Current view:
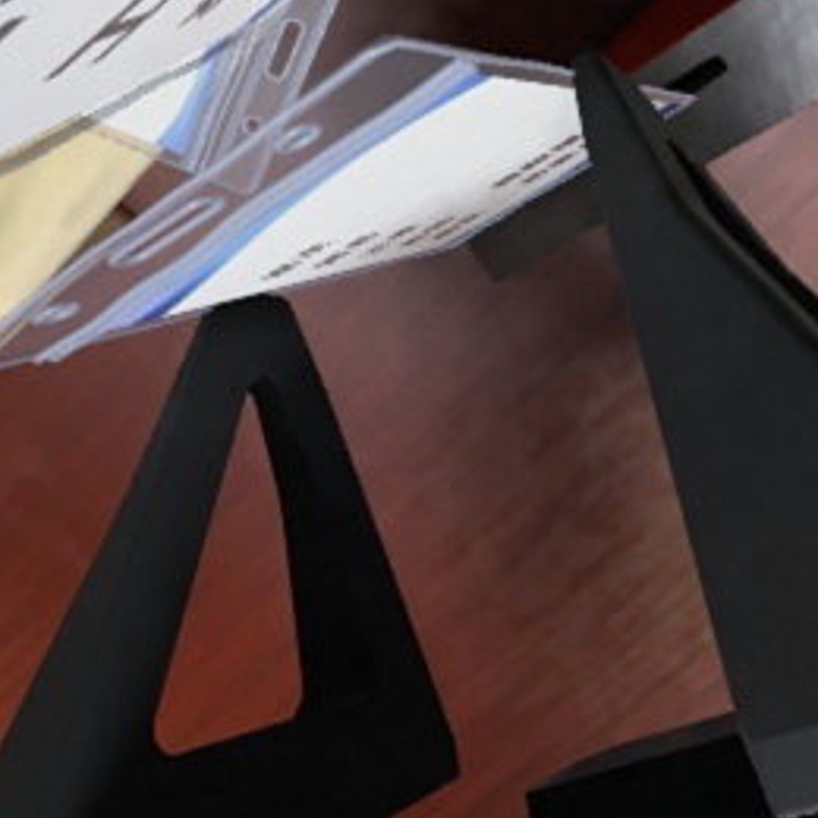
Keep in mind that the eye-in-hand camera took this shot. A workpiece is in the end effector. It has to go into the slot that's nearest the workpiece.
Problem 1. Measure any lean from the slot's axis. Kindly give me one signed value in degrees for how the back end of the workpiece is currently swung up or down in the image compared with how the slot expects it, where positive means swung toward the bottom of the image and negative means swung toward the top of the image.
-19°

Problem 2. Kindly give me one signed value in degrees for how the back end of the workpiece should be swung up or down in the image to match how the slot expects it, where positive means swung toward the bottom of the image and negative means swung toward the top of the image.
+19°

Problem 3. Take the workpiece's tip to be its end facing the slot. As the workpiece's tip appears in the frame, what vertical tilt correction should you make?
Tip tilted up
